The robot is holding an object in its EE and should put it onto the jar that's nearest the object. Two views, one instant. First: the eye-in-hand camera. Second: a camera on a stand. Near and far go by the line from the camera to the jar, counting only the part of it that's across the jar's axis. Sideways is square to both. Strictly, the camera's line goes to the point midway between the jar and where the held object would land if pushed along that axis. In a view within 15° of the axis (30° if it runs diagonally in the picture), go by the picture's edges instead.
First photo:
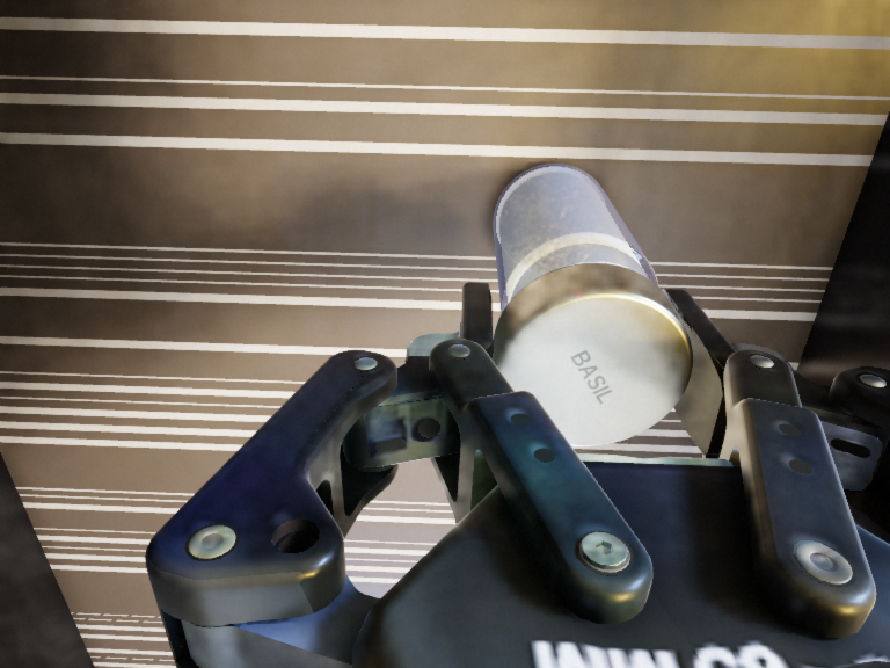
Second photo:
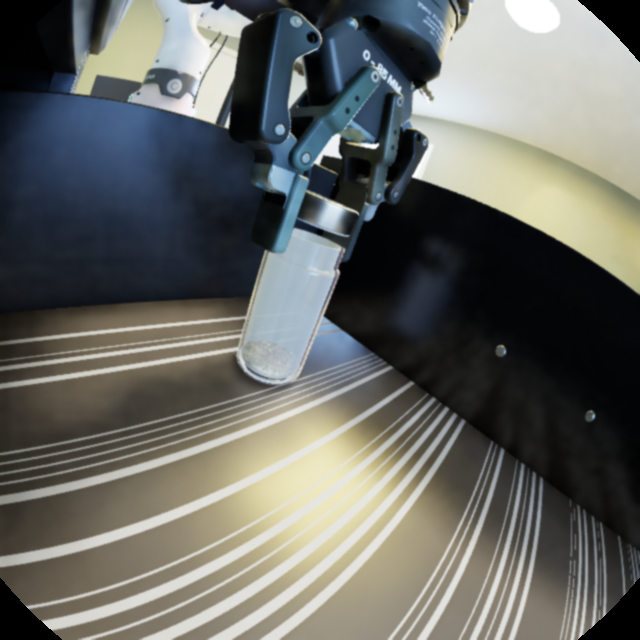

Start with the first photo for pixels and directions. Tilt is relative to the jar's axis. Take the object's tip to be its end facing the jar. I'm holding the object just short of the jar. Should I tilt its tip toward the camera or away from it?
Away from the camera.
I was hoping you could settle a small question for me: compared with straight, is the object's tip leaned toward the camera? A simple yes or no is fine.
Yes
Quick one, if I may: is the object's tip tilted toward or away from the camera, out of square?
Toward
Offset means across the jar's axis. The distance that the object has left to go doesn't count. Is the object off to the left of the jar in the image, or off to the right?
It's off to the left.
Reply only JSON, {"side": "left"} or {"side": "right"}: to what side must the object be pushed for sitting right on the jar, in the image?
{"side": "right"}
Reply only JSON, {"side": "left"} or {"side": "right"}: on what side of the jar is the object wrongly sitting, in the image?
{"side": "left"}
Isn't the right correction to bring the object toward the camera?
No
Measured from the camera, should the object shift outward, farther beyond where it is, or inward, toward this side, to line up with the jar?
Outward
